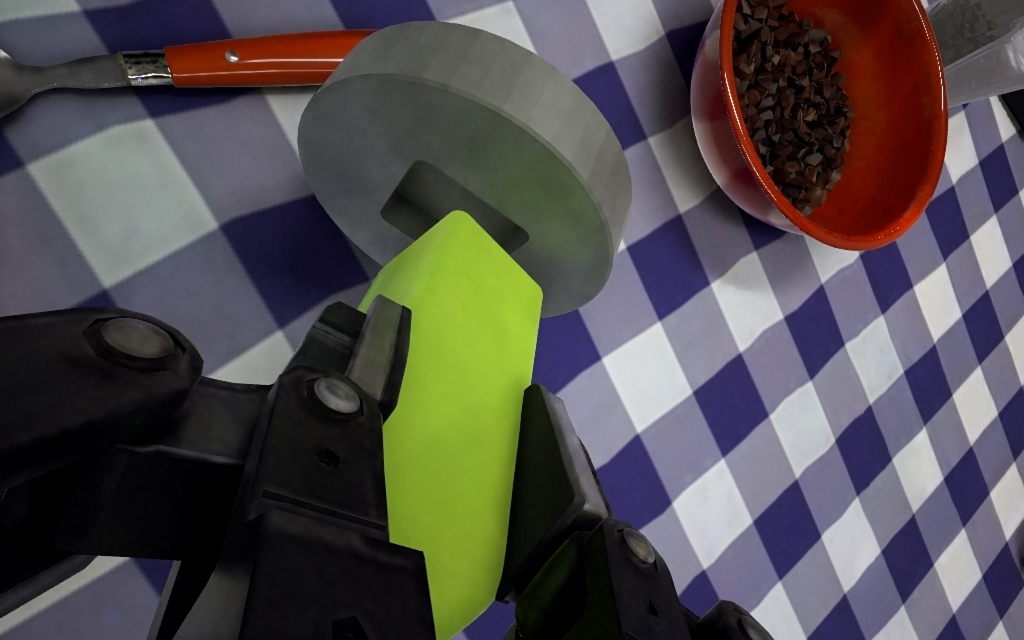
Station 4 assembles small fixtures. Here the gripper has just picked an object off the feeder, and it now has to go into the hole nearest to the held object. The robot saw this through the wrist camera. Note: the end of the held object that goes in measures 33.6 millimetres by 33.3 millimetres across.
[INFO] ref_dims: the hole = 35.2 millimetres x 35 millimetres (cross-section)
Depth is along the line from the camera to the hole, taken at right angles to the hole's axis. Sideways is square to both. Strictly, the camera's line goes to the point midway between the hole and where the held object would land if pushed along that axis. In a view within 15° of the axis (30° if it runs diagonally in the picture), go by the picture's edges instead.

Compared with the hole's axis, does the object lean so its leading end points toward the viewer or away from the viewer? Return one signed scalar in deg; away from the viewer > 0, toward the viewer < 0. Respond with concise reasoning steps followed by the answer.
If it were straight, the object would be seen about 61° from end-on
It's seen about 37° from end-on
Its tail end leans 61 - 37 = 24° toward the viewer, so its leading end points away from the viewer
Answer: 24

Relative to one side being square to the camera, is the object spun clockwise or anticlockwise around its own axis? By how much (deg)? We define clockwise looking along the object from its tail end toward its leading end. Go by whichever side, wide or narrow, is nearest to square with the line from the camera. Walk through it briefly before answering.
Across its leading end, its midline runs from (418, 238) to (502, 317)
Square to the camera, that would run from (404, 258) to (518, 299)
So it's rolled about 29° clockwise
Answer: 29 degrees clockwise

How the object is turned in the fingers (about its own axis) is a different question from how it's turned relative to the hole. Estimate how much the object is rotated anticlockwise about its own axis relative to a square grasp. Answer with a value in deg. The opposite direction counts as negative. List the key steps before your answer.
Across its leading end, its midline runs from (418, 238) to (502, 317)
Square in the fingers, that would run from (410, 246) to (510, 310)
So it's rolled about 13° clockwise
Answer: -13

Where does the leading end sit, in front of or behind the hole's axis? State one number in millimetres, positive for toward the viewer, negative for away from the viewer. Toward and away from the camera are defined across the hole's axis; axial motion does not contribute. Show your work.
Leading end at (462, 279), hole at (450, 225)
Gap along the axis ≈ 12.6 mm
Pushed straight in, it lands at (479, 244)
Its miss has a component of 3.1 px away from the viewer
Scale that way ≈ 1.98 px/mm
Offset = 3.1 / 1.98 = 1.6 mm
Answer: -1.6

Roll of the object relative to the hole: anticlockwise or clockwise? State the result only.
clockwise

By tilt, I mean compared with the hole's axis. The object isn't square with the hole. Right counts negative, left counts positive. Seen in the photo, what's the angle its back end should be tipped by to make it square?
3°

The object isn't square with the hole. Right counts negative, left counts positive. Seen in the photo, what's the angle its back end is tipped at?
-3°
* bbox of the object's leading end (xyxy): [379, 202, 546, 342]
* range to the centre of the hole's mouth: 15.0 cm
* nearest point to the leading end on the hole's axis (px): (432, 260)
